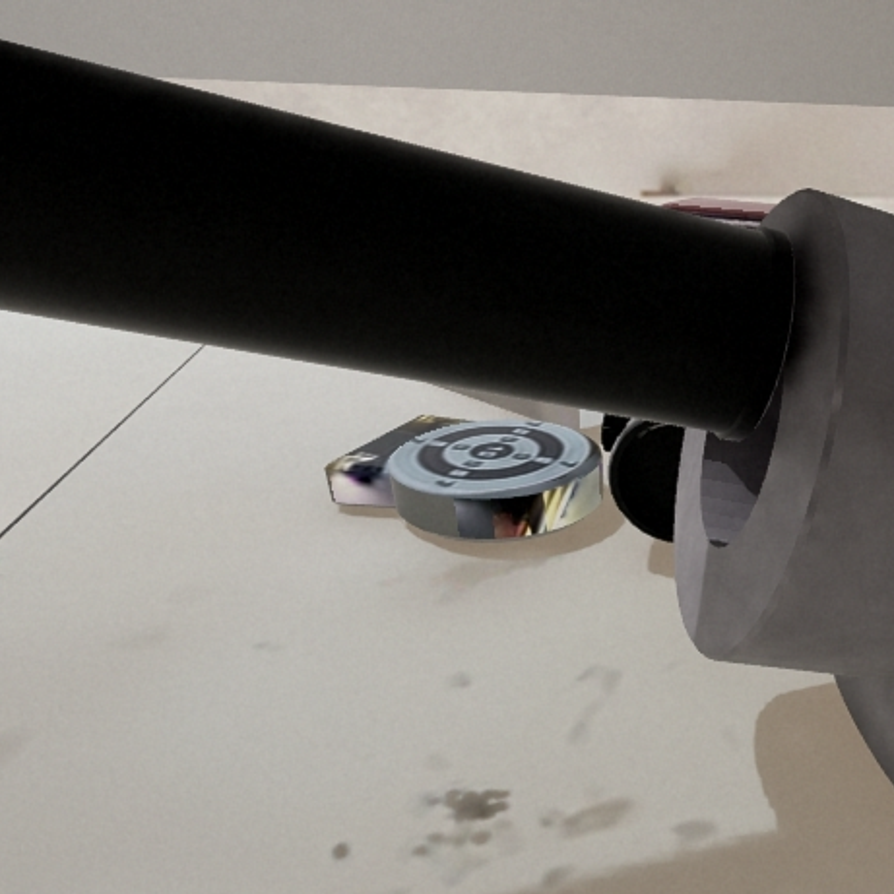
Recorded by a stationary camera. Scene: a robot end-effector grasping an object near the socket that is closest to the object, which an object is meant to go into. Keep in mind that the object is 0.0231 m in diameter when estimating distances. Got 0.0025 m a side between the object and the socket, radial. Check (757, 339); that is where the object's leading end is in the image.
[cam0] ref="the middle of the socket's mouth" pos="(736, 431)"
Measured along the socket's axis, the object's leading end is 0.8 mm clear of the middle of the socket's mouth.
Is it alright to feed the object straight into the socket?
Not yet. Move the object 11 mm down in the image and 3 mm away from the camera. Then push it straight in.
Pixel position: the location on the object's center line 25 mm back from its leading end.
(530, 292)
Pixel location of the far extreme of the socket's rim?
(708, 419)
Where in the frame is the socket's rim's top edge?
(763, 310)
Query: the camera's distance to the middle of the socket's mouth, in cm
9.4 cm
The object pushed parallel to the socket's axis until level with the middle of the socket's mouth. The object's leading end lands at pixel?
(763, 341)
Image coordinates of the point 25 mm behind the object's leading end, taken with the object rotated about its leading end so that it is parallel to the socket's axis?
(531, 283)
